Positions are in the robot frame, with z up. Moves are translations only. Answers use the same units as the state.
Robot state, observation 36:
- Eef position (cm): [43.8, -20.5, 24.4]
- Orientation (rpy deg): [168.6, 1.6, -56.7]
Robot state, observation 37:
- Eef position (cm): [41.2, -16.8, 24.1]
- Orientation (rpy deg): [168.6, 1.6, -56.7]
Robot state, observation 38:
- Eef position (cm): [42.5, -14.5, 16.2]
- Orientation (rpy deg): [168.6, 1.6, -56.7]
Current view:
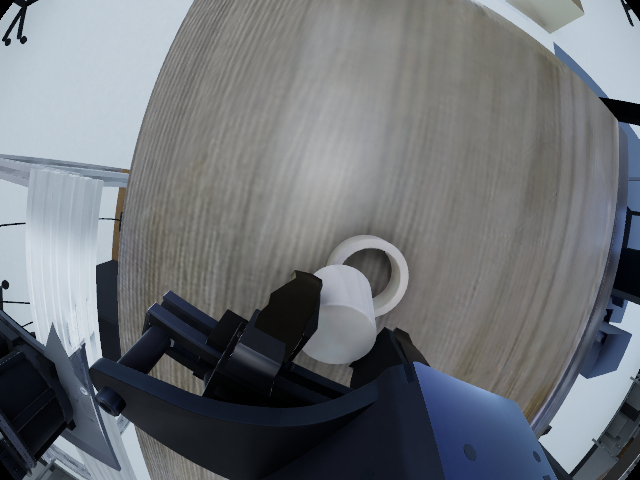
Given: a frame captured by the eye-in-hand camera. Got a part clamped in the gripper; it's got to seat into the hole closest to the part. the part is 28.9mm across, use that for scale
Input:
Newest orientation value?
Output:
[168.6, 1.6, -56.7]
